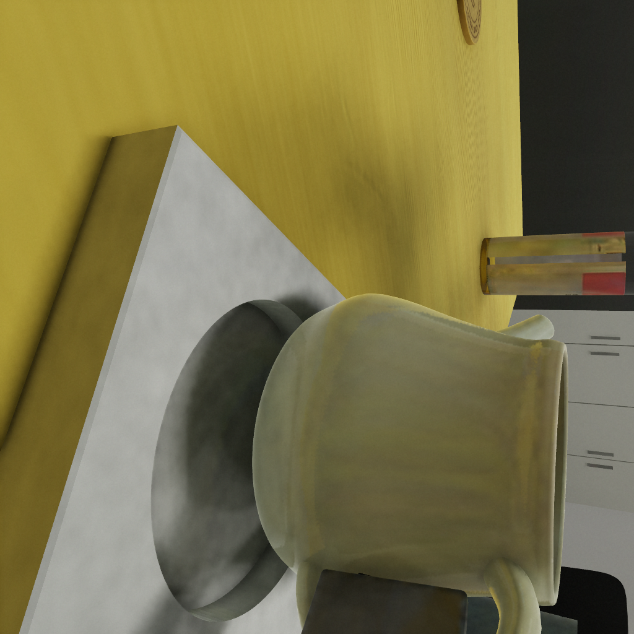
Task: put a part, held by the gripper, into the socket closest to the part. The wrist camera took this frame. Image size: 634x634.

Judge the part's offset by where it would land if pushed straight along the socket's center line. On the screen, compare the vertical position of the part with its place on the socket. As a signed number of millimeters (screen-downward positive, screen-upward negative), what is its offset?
-7.6 mm
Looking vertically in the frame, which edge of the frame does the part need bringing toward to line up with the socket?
The bottom edge
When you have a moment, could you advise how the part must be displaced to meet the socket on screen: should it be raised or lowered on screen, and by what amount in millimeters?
Lowered, 7.6 mm
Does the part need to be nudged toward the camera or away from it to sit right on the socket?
Toward it
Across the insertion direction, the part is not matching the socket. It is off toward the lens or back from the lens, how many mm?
Back from the lens, 21.6 mm.
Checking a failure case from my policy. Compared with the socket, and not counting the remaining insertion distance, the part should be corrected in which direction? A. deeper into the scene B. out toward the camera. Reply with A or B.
B
